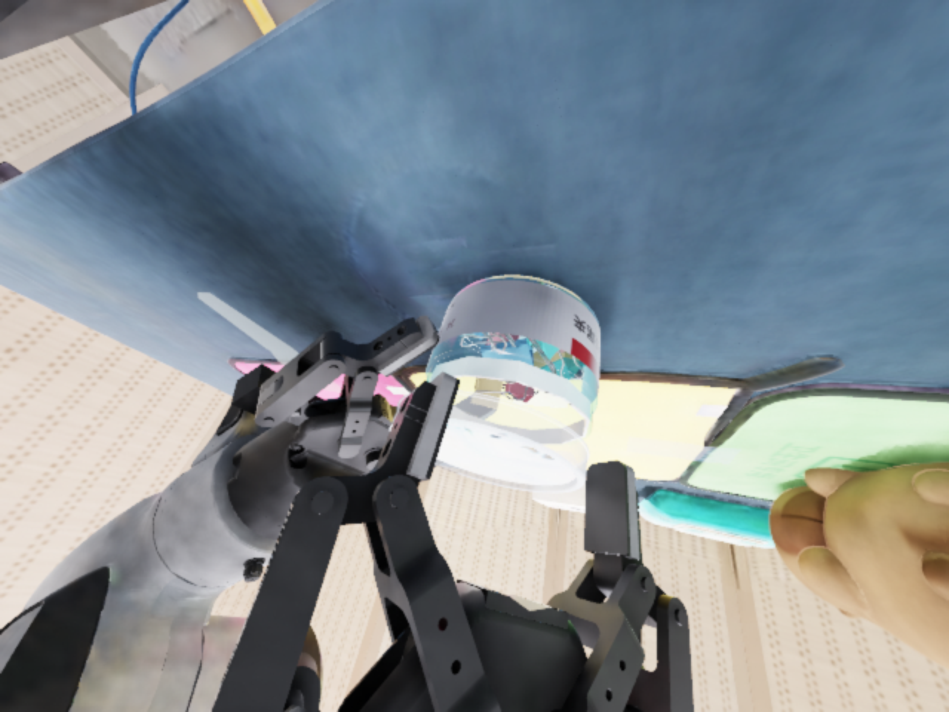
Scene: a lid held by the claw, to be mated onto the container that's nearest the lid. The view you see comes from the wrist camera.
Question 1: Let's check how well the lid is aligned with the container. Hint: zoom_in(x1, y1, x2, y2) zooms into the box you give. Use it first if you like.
zoom_in(340, 230, 700, 590)
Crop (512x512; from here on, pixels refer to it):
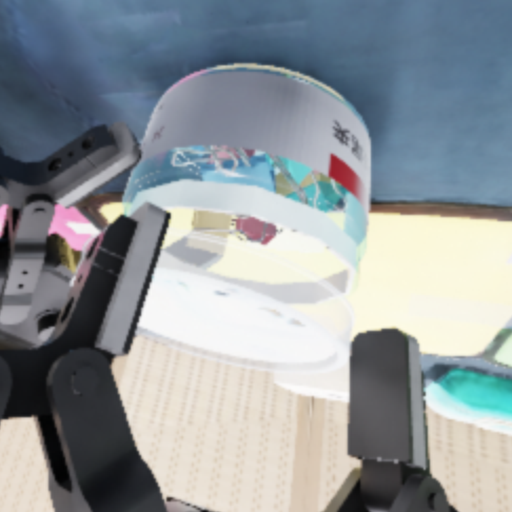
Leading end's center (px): [211, 294]
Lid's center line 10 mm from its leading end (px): [204, 319]
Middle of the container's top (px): [232, 264]
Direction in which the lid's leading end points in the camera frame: [0.26, -0.81, 0.52]
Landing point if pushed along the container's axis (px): [219, 257]
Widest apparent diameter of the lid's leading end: 282 px
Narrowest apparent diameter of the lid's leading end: 92 px
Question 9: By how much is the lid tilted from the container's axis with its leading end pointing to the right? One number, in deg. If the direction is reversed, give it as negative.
1
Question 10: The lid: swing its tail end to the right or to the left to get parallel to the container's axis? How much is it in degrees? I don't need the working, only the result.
Right, 1°
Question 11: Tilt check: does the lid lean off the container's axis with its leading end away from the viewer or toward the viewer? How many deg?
Away, 2°
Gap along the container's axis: 15 mm
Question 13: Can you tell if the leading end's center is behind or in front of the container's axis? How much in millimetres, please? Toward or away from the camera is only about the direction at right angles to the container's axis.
Unclear from this view: probably between 10 mm in front and 1 mm behind. A closer look or another angle would help.
